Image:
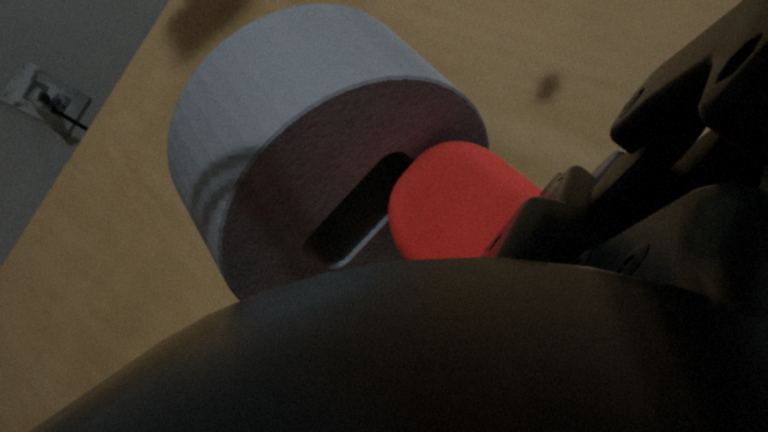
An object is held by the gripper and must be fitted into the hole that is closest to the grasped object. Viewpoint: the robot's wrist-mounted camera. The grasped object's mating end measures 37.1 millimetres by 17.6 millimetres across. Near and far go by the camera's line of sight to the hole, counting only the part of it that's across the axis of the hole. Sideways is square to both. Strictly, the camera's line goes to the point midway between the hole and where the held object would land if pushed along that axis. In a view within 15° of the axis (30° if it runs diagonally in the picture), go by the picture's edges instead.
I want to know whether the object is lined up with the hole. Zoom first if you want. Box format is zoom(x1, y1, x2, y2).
zoom(170, 0, 600, 430)
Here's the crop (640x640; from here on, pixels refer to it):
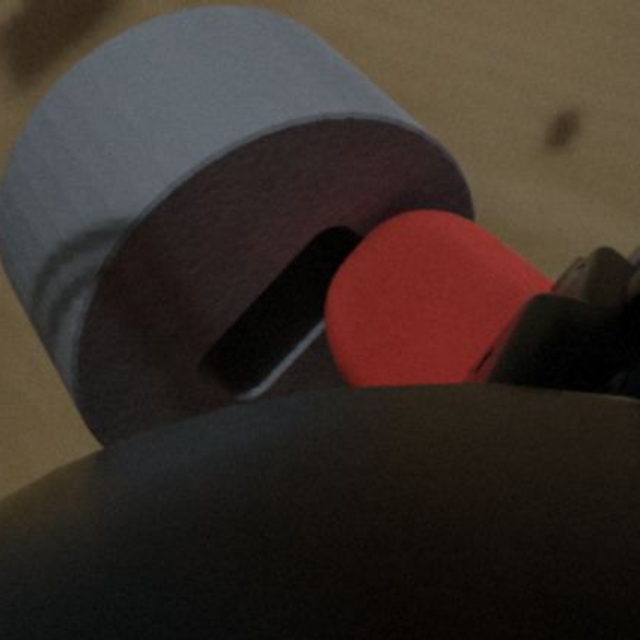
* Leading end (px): [375, 260]
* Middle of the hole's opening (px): [289, 316]
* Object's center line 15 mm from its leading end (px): [420, 309]
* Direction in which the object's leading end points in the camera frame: [-0.49, -0.59, 0.64]
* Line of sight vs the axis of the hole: 49°
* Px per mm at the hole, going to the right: 5.6
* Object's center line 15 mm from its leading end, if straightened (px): [420, 309]
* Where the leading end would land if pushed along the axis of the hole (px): [374, 259]

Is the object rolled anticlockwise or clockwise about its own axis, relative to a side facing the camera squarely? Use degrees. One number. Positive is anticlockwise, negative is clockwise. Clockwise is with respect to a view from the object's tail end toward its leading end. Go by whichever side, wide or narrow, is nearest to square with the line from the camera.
+6

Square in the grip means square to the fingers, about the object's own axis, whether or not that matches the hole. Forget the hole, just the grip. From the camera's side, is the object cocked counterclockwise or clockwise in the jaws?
clockwise

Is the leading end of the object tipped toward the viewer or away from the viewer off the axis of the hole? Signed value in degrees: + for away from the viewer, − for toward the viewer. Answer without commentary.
0
